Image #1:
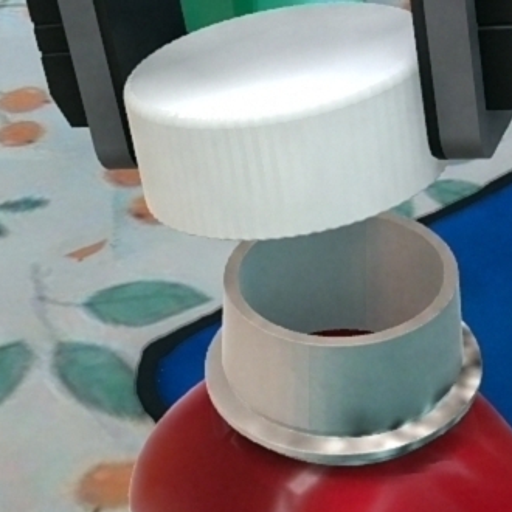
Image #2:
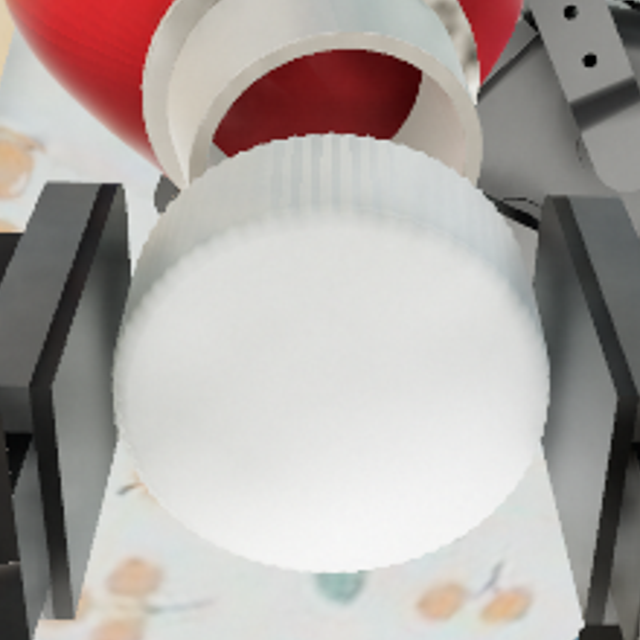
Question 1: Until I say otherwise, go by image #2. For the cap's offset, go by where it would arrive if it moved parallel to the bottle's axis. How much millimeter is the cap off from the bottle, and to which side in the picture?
5.3 mm to the left

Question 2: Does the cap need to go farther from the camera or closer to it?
Closer to the camera, by 3.9 mm.

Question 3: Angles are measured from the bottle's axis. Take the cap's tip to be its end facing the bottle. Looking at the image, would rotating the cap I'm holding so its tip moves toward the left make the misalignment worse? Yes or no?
No

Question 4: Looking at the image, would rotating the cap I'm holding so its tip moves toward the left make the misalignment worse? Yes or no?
No

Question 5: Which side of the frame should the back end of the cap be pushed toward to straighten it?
Right

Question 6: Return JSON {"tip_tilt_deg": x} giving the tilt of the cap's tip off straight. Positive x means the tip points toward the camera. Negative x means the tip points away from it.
{"tip_tilt_deg": -10}

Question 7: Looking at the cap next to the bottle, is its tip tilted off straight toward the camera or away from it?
Its tip is tilted off away from the camera.
